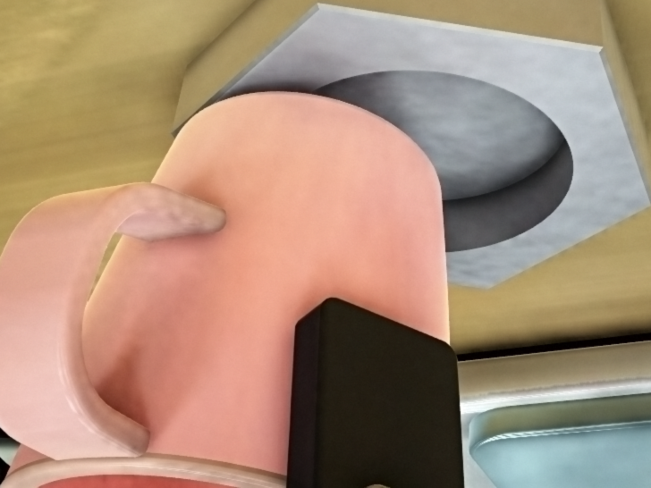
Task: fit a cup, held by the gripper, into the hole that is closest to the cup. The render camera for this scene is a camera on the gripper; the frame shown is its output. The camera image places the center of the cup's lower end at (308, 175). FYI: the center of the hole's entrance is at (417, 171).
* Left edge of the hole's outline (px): (263, 157)
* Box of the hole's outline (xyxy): [264, 70, 573, 252]
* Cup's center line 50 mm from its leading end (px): (247, 445)
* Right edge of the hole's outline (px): (570, 186)
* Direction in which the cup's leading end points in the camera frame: [0.14, -0.78, 0.61]
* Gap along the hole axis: 3.9 mm
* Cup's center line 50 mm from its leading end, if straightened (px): (271, 449)
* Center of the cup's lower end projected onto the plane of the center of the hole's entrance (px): (310, 157)
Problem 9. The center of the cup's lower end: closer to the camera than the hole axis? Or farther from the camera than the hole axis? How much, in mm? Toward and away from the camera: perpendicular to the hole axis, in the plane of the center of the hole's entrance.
Closer, 1.3 mm
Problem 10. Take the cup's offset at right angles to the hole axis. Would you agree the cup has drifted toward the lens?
Yes
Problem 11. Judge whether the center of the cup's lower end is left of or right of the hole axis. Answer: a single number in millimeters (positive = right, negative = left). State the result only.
-19.2
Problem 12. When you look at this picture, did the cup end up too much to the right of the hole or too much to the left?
left
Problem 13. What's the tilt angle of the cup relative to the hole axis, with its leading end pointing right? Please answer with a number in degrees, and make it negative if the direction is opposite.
4
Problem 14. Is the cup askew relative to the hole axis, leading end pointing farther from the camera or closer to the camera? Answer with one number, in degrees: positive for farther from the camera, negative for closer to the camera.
0
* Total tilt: 4°
